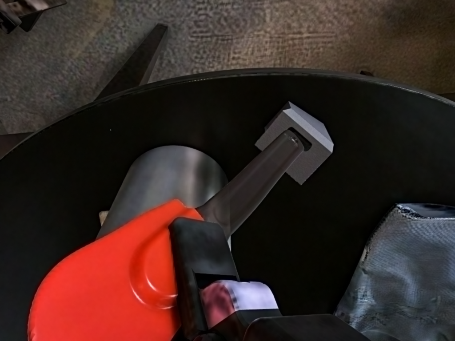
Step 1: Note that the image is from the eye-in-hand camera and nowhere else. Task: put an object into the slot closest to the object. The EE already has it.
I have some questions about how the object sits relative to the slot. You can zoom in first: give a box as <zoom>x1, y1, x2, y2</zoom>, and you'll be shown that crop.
<zoom>240, 100, 340, 200</zoom>
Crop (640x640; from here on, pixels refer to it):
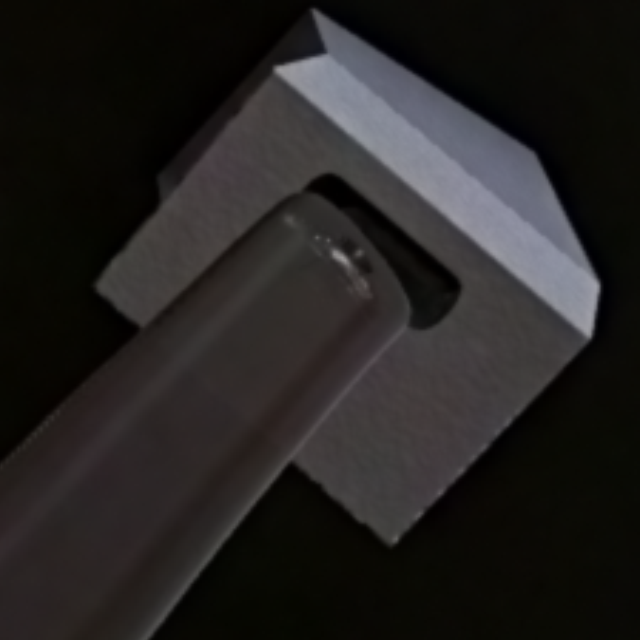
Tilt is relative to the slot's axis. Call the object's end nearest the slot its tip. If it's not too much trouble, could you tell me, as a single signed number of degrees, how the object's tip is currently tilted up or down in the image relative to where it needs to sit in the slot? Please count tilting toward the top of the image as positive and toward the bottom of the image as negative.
+5°
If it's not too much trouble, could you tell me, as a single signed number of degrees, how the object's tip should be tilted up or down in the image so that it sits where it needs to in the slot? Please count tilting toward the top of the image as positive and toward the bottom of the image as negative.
-5°
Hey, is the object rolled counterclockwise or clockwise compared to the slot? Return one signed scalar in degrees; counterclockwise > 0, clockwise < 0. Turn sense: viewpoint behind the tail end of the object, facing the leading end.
-9
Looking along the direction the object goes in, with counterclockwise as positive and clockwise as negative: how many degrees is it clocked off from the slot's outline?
-9°
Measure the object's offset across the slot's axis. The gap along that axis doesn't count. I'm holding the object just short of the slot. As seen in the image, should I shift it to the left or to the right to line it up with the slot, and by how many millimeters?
To the right, 2.3 mm
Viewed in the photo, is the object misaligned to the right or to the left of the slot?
Left
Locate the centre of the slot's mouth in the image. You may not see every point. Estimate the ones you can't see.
x=374, y=252
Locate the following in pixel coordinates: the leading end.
x=353, y=254
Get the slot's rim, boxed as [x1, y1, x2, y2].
[279, 163, 471, 340]
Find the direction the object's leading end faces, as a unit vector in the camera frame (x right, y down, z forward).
[0.38, -0.28, 0.88]
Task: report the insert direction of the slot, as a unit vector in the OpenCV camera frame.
[0.32, -0.21, 0.92]
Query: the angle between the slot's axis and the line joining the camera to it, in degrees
10°
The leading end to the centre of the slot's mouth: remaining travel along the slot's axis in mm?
Hard to tell when looking along the axis: about 0 to 23 mm. A look from the side would settle it.
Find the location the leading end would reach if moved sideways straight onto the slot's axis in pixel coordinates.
x=371, y=255
